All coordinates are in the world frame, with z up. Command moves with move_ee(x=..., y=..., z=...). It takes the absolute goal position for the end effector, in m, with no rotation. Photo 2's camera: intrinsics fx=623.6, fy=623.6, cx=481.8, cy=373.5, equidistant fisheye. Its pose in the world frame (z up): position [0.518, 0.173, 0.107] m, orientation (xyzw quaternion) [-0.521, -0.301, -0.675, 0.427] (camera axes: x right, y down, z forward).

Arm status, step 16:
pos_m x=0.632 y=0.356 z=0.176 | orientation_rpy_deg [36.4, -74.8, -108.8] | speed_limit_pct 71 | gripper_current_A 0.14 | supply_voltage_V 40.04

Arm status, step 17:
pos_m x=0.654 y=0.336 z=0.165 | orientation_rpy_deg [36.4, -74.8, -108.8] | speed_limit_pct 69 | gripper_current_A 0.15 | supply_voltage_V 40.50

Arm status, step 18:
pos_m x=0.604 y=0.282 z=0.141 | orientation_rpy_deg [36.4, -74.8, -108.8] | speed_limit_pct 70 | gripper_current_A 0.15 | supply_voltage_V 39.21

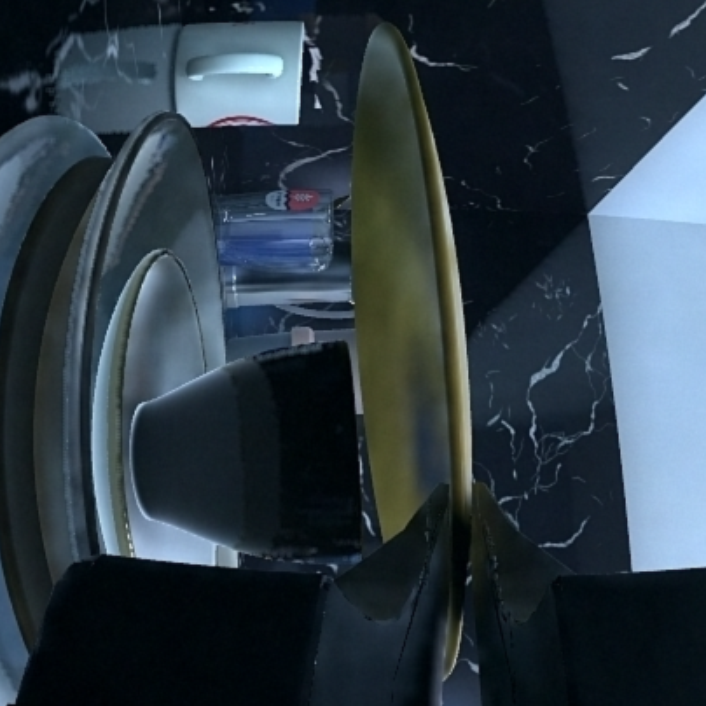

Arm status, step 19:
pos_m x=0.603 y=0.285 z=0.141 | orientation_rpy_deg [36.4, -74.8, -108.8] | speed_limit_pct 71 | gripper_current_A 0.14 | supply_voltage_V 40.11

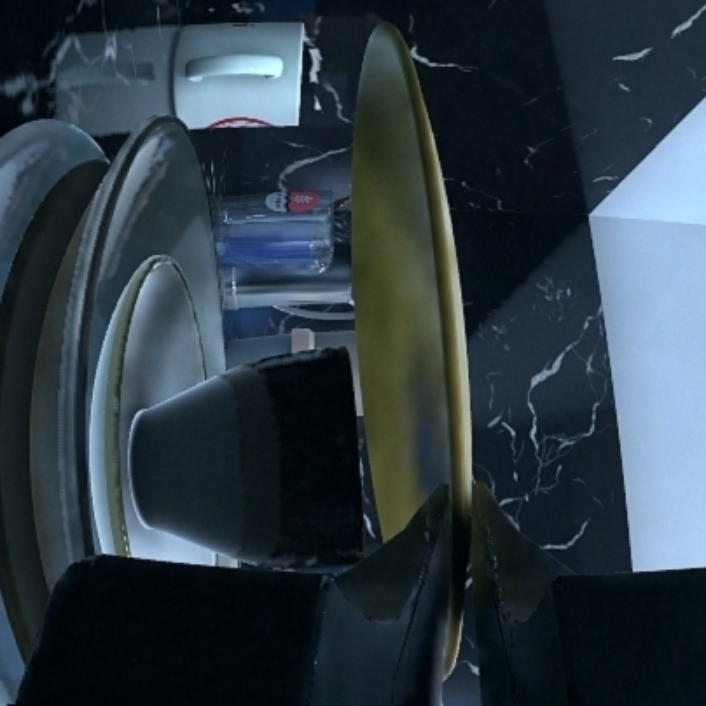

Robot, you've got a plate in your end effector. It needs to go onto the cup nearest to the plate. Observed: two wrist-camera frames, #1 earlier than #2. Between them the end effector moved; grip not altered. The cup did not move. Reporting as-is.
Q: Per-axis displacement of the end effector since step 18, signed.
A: x=-0.001 y=0.003 z=0.000
